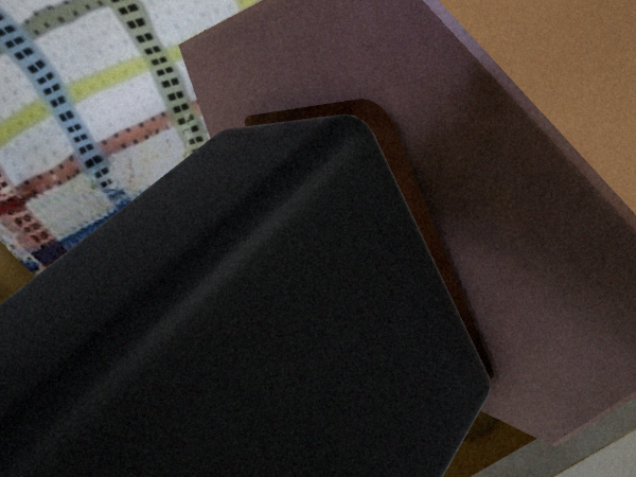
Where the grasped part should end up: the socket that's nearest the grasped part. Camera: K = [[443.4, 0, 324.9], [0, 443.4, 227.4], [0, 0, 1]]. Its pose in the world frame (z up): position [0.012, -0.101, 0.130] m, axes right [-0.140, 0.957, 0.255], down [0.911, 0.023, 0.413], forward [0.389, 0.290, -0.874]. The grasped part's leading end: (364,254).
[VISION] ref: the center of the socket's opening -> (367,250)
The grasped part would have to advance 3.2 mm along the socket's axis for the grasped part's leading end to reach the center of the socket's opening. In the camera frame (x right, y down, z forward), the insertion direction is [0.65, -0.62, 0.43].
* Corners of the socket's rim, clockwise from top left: (238,117), (381,95), (498,384), (361,326)
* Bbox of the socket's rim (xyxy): [238, 95, 498, 384]
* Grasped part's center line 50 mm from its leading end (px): (204,443)
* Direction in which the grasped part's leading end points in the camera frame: [0.62, -0.66, 0.43]
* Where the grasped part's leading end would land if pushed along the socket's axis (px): (373,245)
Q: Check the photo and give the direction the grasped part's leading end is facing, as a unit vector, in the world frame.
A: [-0.52, 0.70, -0.49]
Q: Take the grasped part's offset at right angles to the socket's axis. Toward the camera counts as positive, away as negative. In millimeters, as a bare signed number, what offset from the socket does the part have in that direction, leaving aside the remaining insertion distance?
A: 3.5
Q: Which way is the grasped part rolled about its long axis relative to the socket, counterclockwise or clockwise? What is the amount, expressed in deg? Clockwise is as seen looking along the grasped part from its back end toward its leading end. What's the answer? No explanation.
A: 0 degrees
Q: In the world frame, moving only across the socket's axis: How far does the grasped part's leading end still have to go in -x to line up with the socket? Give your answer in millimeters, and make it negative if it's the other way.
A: -2.5
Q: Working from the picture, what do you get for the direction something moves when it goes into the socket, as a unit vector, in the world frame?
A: [-0.49, 0.73, -0.47]
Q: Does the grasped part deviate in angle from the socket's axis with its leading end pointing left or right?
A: Left
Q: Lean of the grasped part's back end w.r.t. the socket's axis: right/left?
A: Right
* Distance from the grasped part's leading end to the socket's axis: 3.5 mm
